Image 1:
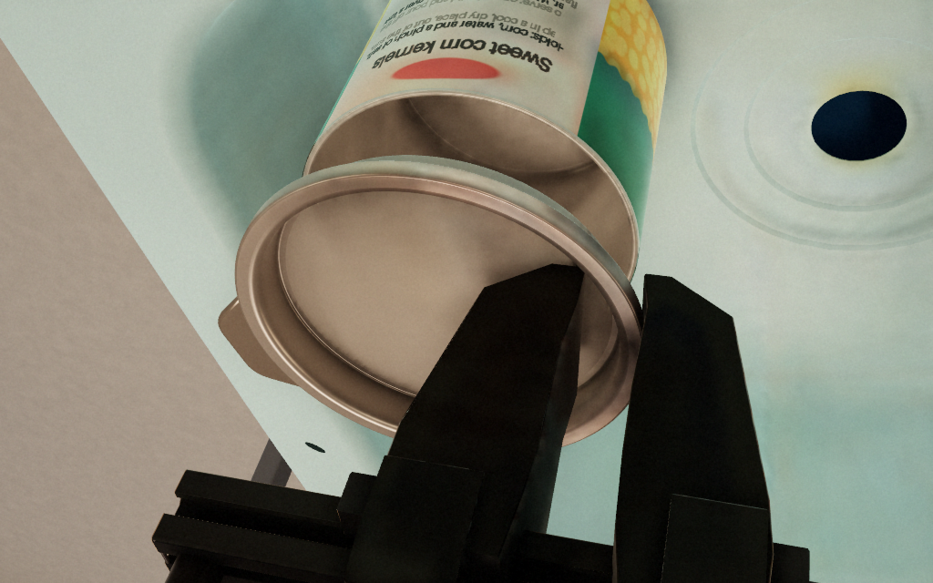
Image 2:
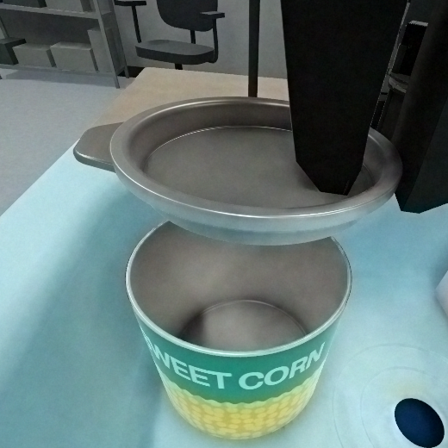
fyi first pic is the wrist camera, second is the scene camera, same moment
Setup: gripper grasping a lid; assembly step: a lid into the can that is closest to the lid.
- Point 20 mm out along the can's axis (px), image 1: (437, 318)
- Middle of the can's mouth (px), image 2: (244, 259)
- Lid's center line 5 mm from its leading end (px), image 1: (439, 316)
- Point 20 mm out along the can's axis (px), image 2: (244, 193)
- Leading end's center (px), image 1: (447, 292)
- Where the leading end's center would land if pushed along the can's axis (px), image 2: (258, 243)
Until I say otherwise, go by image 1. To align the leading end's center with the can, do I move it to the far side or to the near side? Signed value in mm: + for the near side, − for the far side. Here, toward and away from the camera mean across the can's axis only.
-8
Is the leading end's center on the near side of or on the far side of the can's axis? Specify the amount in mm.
8 mm to the near side
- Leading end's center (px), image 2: (262, 175)
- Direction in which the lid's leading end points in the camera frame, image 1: [0.23, -0.72, 0.66]
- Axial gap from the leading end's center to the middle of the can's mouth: 21 mm
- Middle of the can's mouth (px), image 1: (465, 234)
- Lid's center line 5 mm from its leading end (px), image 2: (262, 154)
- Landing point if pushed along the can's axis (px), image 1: (477, 202)
